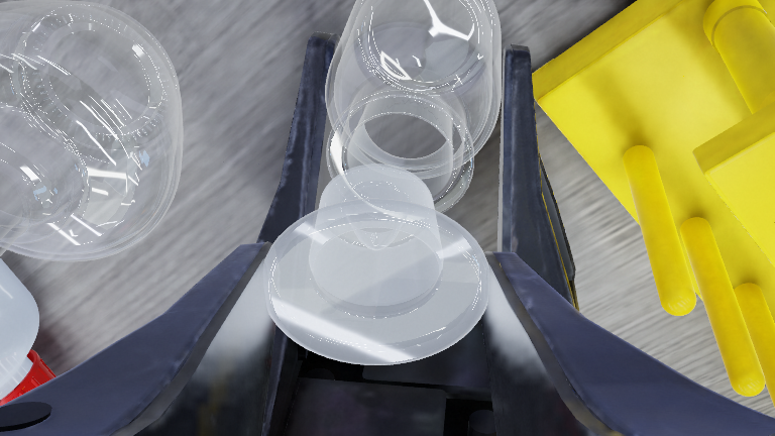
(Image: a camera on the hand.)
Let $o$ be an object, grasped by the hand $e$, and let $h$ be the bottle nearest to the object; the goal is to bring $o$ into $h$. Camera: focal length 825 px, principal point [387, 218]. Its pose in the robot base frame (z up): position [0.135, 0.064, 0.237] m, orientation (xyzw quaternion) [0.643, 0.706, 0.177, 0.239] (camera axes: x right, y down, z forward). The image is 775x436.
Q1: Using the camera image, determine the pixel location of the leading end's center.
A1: [376, 208]

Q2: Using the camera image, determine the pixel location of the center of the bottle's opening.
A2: [399, 163]

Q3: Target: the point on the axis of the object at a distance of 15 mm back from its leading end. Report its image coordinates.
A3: [376, 265]

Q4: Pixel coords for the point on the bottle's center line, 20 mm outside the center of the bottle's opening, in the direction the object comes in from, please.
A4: [389, 212]

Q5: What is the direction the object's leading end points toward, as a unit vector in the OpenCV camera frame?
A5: [-0.01, -0.68, 0.74]

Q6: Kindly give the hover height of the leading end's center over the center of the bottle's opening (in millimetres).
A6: 30

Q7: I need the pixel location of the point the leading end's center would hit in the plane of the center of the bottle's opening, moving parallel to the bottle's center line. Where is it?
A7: [393, 133]

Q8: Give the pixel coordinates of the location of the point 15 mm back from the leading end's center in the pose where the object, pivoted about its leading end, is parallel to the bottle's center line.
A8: [366, 255]

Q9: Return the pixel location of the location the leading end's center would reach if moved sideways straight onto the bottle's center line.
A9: [384, 240]

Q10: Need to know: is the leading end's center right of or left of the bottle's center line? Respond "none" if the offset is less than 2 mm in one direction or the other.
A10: Left

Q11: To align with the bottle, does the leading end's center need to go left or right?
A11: Right

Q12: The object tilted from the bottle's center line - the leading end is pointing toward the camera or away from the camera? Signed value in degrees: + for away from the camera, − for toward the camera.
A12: -7

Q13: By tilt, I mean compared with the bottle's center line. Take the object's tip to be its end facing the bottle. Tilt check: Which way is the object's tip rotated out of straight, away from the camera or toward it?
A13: The tip is rotated 7° toward the camera.

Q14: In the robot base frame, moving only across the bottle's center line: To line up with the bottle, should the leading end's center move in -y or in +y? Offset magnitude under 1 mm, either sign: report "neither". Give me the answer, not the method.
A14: +y

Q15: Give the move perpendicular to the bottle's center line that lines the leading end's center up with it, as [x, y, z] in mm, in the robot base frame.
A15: [7.3, 1.8, 0.0]

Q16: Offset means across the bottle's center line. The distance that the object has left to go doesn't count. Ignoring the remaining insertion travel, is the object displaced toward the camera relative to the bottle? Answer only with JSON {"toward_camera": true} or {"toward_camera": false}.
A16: {"toward_camera": true}

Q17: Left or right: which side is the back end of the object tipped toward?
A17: Right

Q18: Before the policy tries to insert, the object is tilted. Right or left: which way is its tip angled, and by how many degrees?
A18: Left, 8 degrees

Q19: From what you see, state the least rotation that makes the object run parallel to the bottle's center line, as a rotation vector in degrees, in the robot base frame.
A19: [7, -8, 0]

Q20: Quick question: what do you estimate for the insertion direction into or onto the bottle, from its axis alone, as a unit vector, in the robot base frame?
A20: [0.00, 0.00, -1.00]
